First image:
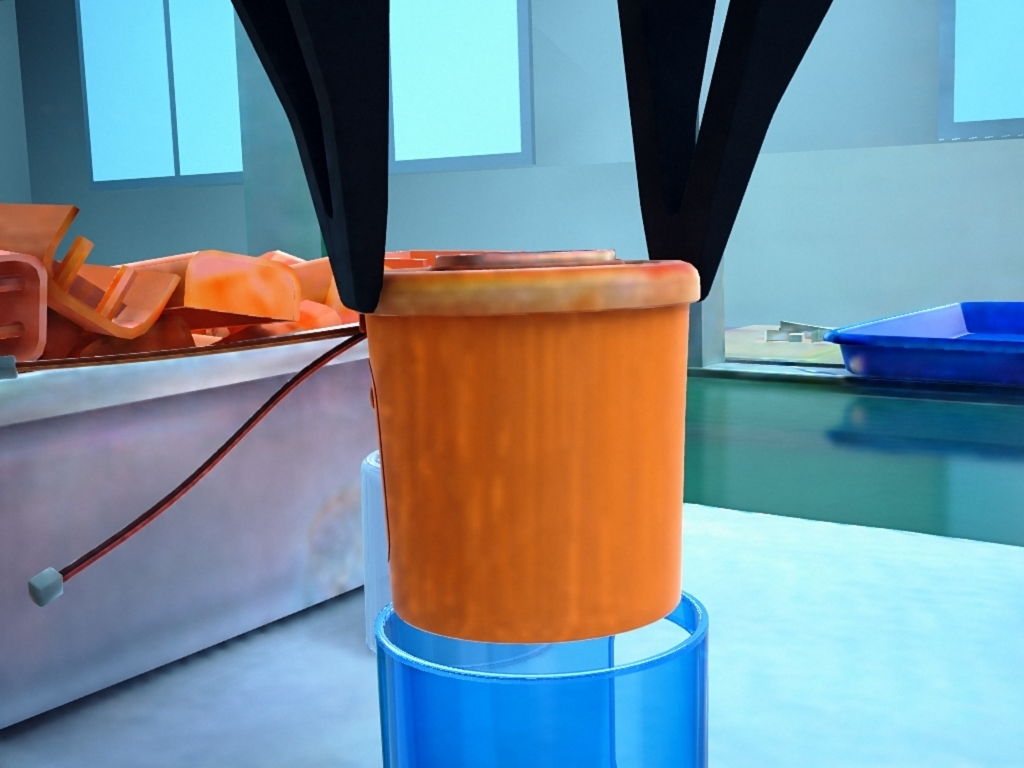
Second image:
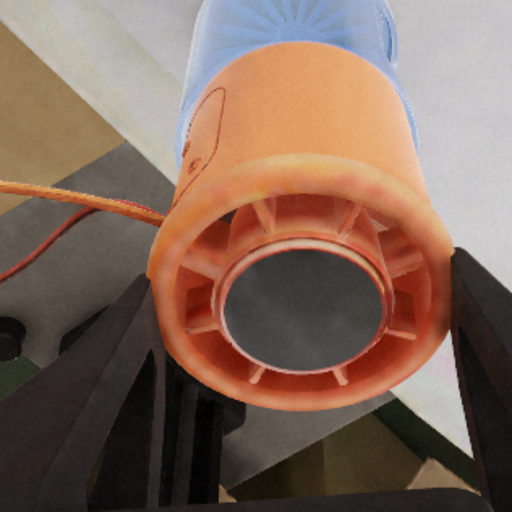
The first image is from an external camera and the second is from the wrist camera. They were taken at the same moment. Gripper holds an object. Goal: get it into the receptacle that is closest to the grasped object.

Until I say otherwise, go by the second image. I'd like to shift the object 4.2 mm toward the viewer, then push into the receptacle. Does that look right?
Not yet. That move goes the wrong way. Move the object 4.2 mm away from the viewer. Then push it straight in.
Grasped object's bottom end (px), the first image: [536, 598]
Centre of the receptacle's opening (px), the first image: [540, 615]
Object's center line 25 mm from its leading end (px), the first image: [531, 455]
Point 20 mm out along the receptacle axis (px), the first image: [537, 499]
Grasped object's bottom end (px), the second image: [298, 139]
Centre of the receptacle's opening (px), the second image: [296, 151]
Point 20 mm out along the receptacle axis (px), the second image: [297, 203]
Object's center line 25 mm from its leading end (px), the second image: [300, 203]
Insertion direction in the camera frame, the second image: [0.01, -0.58, 0.81]
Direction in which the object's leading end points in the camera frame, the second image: [0.01, -0.56, 0.83]
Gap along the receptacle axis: 1.7 mm
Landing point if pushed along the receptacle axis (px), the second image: [298, 135]
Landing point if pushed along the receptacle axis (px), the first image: [536, 607]
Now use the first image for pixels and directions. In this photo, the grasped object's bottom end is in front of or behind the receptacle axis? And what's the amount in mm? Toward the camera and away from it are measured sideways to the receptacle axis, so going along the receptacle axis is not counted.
4.2 mm behind
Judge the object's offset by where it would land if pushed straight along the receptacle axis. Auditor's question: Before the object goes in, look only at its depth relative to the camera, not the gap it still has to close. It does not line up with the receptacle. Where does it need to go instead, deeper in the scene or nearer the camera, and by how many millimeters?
Nearer the camera, 4.2 mm
